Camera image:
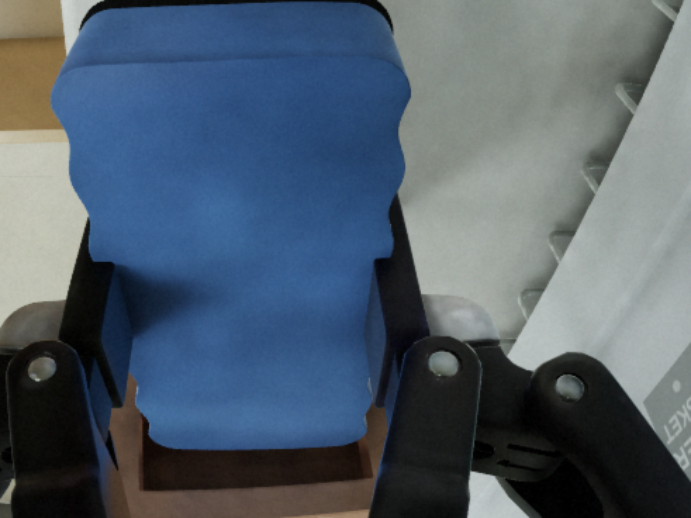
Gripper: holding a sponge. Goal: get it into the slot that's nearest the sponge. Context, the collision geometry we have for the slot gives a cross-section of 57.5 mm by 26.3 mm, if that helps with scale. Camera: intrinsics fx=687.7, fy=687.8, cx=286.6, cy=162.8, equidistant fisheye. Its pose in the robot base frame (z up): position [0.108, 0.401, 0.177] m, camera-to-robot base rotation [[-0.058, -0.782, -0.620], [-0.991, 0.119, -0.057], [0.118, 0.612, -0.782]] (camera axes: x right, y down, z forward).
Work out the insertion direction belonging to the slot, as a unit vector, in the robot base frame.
[-0.99, 0.12, 0.00]
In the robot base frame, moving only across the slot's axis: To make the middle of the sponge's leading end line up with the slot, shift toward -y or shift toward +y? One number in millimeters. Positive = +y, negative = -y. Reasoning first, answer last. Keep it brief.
Move to the right ≈ -1.2 mm, along [-0.12, -0.98, 0.14]
Move further from the camera ≈ -7.0 mm, along [-0.02, -0.14, -0.99]
y: -1.2 × -0.98 + -7.0 × -0.14 = 2.2 mm
Answer: 2.2
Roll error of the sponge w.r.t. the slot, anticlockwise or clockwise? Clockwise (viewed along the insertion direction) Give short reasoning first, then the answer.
Across its leading end, its midline runs from (169, 414) to (350, 410)
Matched to the slot, that would run from (169, 420) to (349, 404)
So it's rolled about 5° clockwise
Answer: clockwise
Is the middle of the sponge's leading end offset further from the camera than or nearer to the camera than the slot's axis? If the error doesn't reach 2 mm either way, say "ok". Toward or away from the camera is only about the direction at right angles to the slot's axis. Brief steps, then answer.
Leading end at (259, 413), slot at (253, 441)
Gap along the axis ≈ 2.2 mm
Pushed straight in, it lands at (259, 418)
Its miss has a component of 23.4 px further from the camera
Scale that way ≈ 3.35 px/mm
Offset = 23.4 / 3.35 = 7.0 mm
Answer: further
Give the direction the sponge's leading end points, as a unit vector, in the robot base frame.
[-1.00, 0.05, 0.00]
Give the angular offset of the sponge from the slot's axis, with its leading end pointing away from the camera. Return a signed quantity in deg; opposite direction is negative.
0
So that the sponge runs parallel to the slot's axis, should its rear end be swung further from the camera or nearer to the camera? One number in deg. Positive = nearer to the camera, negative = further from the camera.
0
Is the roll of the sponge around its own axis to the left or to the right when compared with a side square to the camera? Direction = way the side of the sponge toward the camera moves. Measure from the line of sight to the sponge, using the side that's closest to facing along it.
left
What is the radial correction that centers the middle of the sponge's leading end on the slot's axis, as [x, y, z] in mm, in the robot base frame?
[0.3, 2.2, 6.7]
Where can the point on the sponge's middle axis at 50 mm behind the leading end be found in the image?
(249, 282)
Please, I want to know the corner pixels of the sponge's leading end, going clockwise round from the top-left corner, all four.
(172, 380), (347, 376), (354, 446), (166, 450)
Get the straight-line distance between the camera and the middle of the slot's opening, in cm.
17.6 cm
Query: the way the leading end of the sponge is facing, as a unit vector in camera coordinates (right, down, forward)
[0.01, 0.79, 0.61]
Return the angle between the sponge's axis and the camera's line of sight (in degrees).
31°
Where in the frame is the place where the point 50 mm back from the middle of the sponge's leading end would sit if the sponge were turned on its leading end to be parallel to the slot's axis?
(268, 282)
